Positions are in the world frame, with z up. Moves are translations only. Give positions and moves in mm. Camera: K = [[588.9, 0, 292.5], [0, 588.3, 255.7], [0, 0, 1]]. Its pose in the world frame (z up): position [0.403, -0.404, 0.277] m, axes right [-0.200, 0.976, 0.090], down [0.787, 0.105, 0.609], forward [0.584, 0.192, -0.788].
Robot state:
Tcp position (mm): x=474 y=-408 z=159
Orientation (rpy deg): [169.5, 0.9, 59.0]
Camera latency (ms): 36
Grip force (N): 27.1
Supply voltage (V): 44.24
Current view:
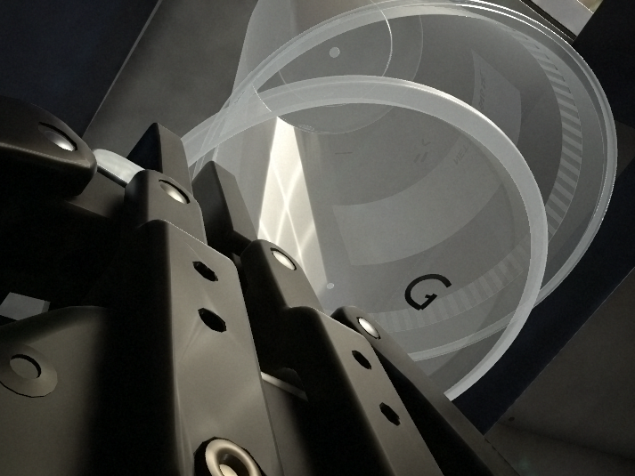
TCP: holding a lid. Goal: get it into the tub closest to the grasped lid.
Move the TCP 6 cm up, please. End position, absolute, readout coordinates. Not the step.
x=474 y=-408 z=219
